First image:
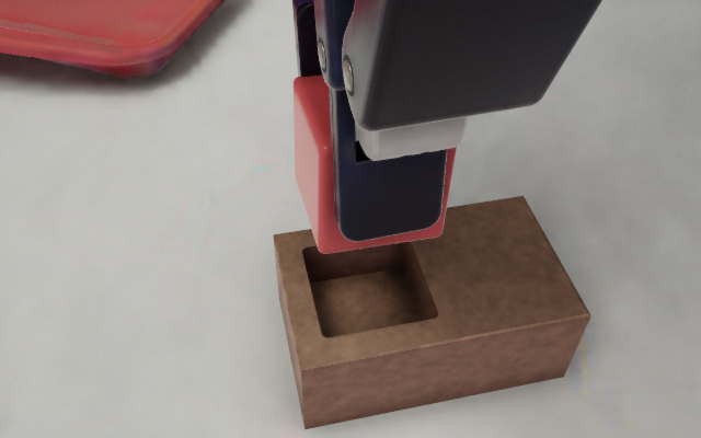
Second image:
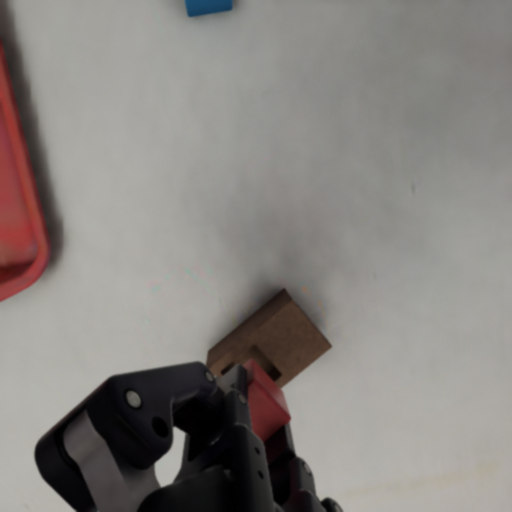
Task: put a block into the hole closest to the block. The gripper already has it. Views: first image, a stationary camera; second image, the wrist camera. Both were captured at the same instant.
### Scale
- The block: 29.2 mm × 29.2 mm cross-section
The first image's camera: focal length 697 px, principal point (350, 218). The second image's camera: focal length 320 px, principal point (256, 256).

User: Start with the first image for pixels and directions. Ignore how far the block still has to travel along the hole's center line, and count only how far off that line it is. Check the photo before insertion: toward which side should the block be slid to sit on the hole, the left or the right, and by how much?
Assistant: The right, 1.5 mm
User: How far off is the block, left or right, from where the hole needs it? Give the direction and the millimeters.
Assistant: 1.5 mm left
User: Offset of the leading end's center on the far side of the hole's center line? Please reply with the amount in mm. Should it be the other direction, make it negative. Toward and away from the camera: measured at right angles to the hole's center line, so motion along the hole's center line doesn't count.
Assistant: 3.3
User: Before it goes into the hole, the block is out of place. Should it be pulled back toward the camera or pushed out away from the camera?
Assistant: Pulled back
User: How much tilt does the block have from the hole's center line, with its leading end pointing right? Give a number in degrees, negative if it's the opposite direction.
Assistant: -1
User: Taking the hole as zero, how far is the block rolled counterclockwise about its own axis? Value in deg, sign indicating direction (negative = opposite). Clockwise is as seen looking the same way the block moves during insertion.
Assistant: 2
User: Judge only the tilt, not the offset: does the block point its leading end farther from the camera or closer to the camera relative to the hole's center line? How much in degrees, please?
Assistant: closer, 5°
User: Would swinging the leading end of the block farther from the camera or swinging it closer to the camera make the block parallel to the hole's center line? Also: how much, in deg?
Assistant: farther, 5°
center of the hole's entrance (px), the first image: (367, 281)
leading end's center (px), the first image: (365, 207)
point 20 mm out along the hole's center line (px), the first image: (370, 229)
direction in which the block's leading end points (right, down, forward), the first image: [-0.04, 0.75, 0.66]
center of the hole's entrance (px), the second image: (251, 373)
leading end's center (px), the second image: (249, 390)
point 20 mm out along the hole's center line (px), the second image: (253, 390)
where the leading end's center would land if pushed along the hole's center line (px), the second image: (247, 370)
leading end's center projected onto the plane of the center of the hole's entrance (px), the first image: (362, 271)
